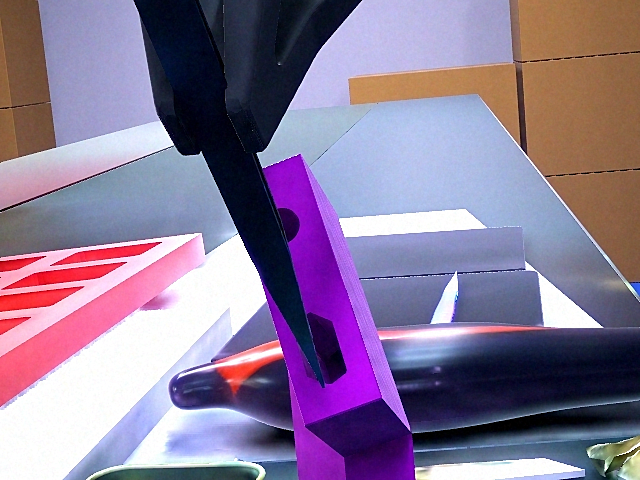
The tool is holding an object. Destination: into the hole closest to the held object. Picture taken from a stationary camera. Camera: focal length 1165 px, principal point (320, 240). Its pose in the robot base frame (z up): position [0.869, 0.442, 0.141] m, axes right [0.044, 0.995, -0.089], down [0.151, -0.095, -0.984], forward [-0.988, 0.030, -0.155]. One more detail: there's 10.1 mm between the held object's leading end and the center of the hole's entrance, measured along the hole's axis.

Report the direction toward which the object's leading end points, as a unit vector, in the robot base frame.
[-0.69, 0.17, -0.70]
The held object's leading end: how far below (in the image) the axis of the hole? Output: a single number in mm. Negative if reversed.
6.0
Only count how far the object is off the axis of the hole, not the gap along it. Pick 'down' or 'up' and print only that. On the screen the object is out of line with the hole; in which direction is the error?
down
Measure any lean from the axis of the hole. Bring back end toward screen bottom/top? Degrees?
Toward screen bottom, 15°
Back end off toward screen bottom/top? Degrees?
Toward screen top, 15°
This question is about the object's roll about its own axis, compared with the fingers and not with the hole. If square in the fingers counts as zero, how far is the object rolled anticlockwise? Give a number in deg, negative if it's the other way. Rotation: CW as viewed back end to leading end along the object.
17
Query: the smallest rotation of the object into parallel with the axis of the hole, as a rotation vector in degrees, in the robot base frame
[4, 15, -1]
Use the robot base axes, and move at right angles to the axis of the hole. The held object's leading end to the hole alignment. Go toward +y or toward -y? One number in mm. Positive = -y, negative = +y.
1.2
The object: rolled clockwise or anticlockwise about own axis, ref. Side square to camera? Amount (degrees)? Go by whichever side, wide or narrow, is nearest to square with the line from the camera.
6° clockwise
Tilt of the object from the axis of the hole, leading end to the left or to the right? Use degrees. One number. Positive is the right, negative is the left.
-1
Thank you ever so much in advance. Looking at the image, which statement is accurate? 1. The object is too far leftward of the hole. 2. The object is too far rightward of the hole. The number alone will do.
2
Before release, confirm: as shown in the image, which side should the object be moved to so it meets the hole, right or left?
Left
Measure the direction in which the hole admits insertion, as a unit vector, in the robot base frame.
[-0.84, 0.22, -0.49]
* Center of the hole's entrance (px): (319, 348)
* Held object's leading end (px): (317, 362)
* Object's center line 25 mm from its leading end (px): (293, 304)
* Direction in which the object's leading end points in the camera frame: [0.20, 0.57, 0.80]
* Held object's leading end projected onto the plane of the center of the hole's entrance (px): (327, 372)
